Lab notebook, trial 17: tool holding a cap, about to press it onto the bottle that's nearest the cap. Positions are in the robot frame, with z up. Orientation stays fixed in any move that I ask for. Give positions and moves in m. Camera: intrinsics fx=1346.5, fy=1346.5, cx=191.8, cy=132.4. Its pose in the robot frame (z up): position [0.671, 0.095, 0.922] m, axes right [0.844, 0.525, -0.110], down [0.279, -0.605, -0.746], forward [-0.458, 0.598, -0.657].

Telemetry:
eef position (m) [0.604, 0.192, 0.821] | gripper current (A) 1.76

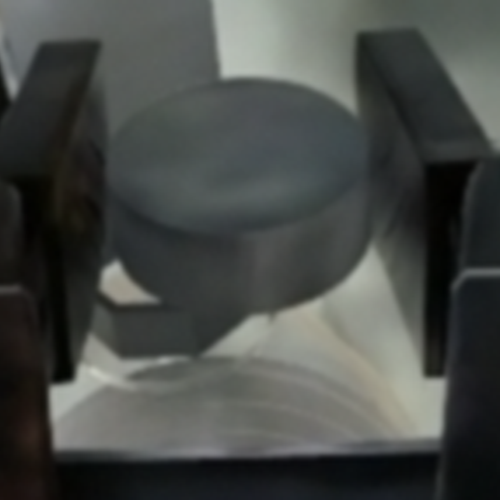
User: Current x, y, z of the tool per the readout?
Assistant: [0.604, 0.192, 0.821]
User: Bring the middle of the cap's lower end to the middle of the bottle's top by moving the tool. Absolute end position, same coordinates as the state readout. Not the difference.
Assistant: [0.594, 0.189, 0.817]
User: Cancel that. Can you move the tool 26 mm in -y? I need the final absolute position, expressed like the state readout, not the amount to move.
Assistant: [0.604, 0.166, 0.821]
